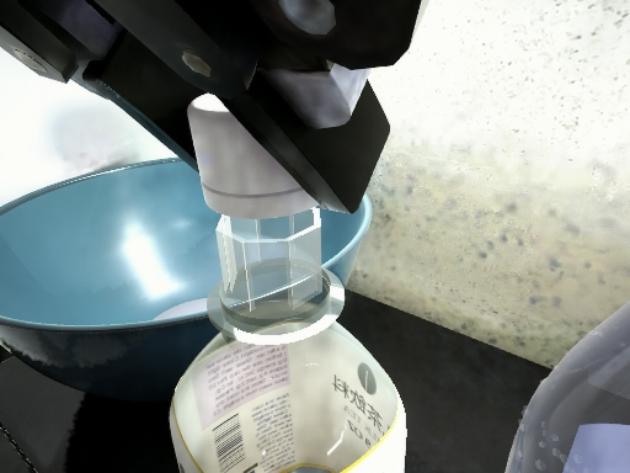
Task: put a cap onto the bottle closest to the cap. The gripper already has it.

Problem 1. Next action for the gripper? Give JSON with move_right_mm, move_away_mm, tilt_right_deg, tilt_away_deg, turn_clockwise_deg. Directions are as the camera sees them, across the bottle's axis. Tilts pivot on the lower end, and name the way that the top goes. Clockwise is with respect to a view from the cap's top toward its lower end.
{"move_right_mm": -1.2, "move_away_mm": -1.5, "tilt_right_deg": 4, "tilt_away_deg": 3, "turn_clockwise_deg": 0}
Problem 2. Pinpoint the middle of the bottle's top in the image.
(269, 218)
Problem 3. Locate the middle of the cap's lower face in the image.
(272, 188)
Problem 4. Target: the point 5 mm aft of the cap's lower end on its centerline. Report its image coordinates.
(269, 166)
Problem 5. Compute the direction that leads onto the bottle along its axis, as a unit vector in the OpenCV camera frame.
[0.03, 0.90, 0.44]
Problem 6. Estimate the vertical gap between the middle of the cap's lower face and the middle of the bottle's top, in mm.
6.5 mm
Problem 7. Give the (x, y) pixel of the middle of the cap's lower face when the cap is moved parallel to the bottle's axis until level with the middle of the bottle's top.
(274, 215)
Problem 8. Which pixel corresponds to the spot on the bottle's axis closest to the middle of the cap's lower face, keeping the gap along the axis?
(267, 190)
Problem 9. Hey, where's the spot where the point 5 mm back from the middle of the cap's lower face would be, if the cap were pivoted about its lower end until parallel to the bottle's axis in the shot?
(271, 165)
